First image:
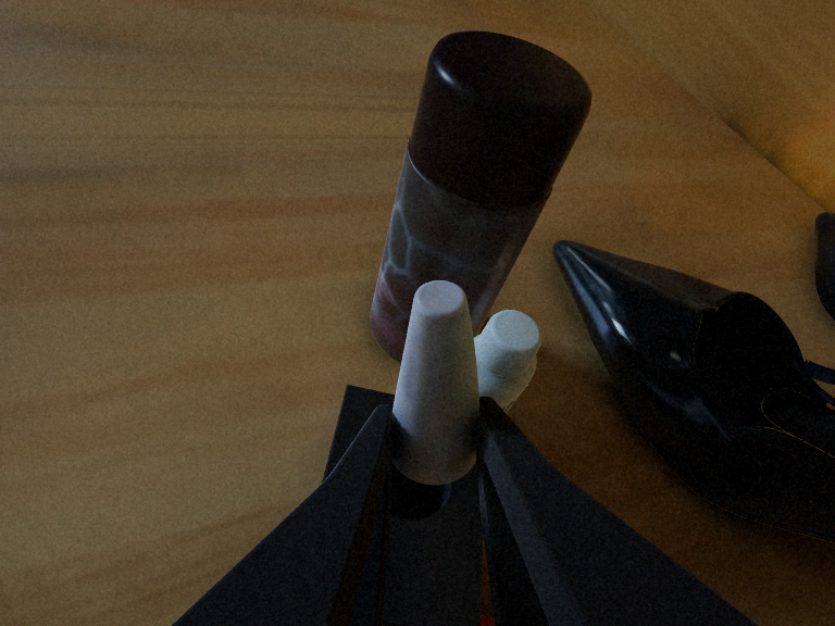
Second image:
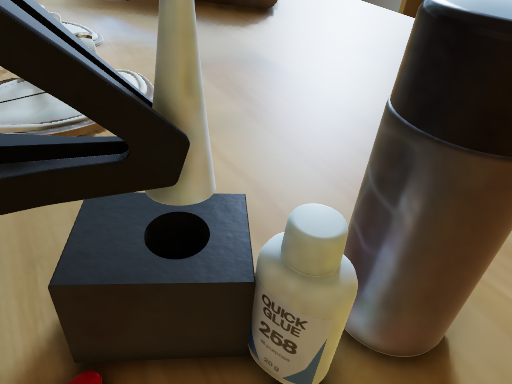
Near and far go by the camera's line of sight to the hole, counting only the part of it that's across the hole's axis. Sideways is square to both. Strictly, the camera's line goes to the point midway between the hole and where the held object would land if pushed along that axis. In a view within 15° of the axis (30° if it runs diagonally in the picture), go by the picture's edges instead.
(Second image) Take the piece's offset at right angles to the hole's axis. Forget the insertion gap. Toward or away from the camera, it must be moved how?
Away from the camera
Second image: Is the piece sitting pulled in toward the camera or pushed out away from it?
Pulled in toward the camera, 1.8 mm.
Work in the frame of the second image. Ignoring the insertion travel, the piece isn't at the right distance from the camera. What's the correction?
Move it farther from the camera.
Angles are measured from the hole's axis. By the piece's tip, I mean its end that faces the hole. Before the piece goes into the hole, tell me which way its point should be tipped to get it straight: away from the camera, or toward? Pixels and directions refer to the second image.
Away
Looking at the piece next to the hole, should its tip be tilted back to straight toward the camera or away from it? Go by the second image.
Its tip should be tilted back away from the camera.
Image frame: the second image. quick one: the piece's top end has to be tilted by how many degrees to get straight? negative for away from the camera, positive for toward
+12°
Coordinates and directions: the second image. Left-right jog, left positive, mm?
1.7 mm
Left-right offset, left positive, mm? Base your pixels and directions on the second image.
-1.7 mm
